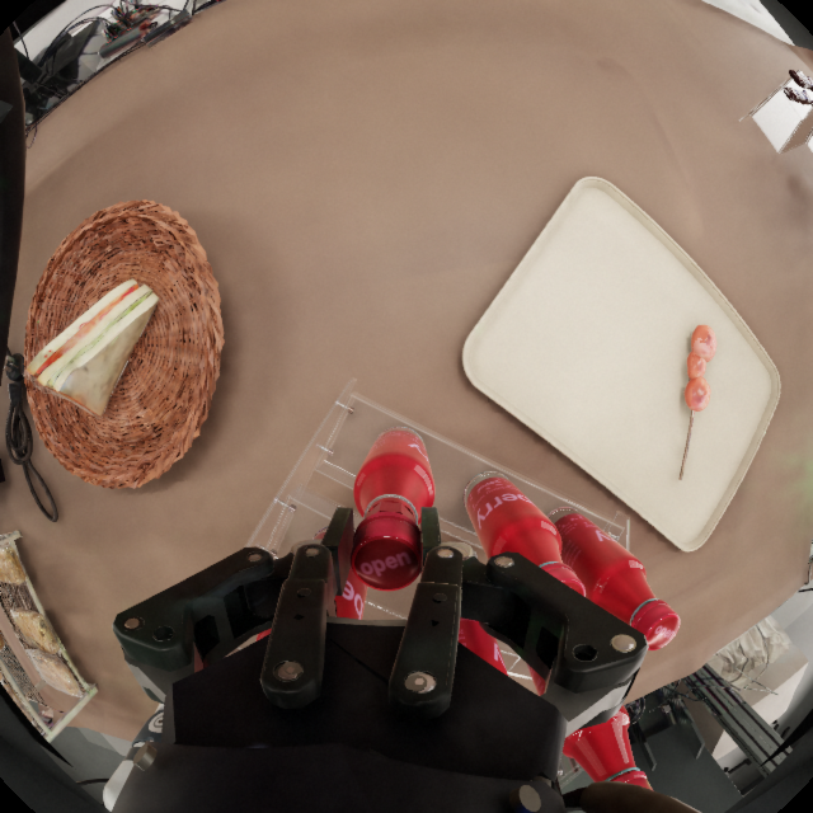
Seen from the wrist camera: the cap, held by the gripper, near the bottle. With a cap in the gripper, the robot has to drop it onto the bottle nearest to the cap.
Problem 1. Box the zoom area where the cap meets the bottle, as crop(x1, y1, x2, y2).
crop(320, 480, 450, 610)
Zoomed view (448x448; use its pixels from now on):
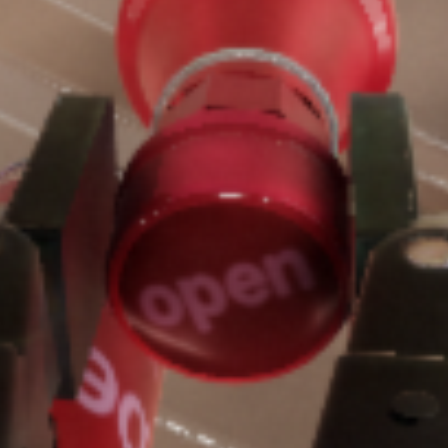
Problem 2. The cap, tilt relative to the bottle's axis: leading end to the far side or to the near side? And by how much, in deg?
near side, 7°
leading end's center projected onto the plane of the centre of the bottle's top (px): (237, 194)
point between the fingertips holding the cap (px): (239, 175)
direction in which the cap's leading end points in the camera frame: [0.00, -0.20, 0.98]
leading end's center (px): (235, 213)
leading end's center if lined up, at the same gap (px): (234, 208)
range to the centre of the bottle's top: 16.8 cm
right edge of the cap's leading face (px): (354, 225)
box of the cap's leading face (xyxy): [116, 108, 355, 308]
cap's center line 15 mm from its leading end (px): (229, 282)
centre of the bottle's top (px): (237, 190)
